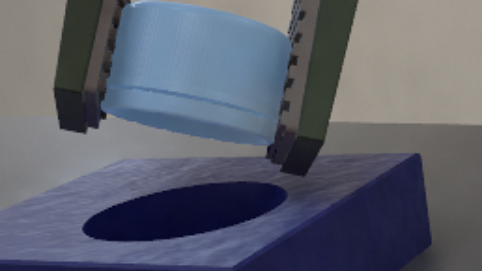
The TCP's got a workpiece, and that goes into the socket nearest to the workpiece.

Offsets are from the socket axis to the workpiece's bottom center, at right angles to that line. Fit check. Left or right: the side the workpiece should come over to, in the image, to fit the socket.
Left
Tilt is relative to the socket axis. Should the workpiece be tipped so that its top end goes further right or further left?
left
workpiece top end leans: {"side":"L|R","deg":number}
{"side":"R","deg":21}
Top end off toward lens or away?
away
